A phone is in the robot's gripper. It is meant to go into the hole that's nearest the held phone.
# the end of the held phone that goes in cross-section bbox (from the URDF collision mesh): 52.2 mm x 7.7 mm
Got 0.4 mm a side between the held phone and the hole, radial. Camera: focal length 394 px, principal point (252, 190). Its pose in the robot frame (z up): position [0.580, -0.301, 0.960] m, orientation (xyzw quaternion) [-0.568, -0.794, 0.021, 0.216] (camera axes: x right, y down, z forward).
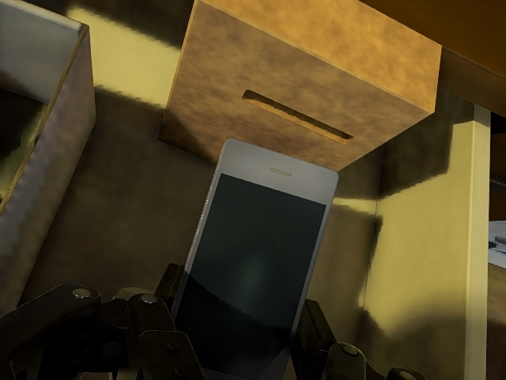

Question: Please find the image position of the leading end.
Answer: (283, 154)

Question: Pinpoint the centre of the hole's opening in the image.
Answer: (298, 118)

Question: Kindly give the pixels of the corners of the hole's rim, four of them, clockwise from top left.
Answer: (247, 88), (355, 137), (344, 144), (241, 98)

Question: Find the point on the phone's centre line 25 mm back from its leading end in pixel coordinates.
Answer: (267, 209)

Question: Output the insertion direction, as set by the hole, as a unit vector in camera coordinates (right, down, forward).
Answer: [0.26, -0.89, 0.37]

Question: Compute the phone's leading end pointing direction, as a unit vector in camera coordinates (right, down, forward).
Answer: [0.29, -0.95, 0.11]

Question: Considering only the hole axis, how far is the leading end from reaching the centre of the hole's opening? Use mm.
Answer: 17.2 mm

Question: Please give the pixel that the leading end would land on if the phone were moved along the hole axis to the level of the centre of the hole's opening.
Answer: (292, 121)

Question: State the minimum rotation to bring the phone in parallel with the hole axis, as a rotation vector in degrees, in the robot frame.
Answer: [0, -15, -3]

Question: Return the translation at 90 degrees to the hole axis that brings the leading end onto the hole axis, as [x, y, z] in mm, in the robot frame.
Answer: [0.0, 0.8, 4.6]

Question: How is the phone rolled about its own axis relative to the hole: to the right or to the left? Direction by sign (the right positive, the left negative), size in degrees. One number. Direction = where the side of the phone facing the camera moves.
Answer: -6.7

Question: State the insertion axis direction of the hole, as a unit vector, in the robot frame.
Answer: [-1.00, 0.00, 0.00]

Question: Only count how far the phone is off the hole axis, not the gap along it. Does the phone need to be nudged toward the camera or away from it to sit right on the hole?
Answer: Toward it

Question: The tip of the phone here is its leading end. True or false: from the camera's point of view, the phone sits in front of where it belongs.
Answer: False

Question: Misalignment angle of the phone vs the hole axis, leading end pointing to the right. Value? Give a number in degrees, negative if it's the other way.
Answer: 1.4

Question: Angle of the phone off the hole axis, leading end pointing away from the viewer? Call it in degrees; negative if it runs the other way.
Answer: -15.0

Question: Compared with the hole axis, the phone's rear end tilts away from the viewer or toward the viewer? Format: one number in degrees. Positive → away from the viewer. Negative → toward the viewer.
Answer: 15.0

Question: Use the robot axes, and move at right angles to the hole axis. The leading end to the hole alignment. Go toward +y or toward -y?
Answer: +y
